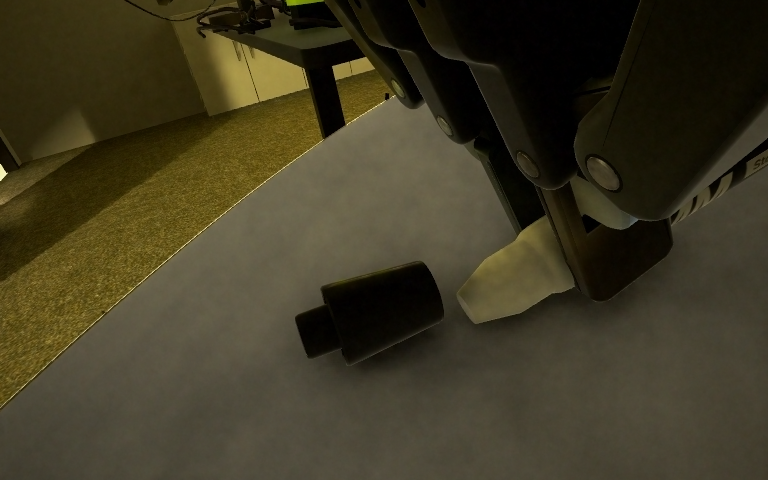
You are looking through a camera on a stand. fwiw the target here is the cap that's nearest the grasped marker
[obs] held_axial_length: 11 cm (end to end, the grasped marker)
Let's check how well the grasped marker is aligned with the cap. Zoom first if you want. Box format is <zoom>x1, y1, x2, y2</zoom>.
<zoom>400, 230, 630, 460</zoom>
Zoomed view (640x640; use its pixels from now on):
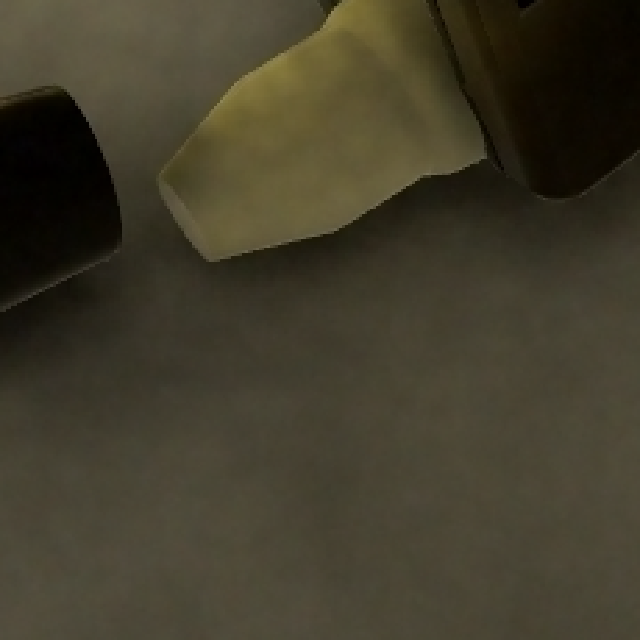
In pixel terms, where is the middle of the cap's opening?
(79,170)
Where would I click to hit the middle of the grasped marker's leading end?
(183,218)
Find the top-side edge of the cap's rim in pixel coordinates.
(47,88)
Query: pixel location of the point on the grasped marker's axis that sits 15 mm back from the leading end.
(336,123)
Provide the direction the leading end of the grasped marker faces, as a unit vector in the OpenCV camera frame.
[-0.86, 0.51, -0.09]
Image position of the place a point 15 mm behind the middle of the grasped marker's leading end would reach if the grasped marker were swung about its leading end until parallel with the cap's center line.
(343,157)
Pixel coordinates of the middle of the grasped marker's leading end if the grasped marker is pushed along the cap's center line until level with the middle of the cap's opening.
(112,245)
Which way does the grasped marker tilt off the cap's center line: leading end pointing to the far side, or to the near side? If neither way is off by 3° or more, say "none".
far side
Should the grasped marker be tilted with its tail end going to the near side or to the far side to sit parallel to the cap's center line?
far side
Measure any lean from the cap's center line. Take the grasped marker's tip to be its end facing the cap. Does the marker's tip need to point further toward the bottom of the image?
No
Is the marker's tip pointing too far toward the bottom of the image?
Yes
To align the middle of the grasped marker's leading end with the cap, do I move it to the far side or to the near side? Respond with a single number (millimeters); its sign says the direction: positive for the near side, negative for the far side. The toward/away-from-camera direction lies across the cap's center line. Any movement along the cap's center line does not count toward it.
-1.3
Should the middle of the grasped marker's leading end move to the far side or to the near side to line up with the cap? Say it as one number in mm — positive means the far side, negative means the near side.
1.3
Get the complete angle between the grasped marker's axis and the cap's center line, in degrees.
13.5
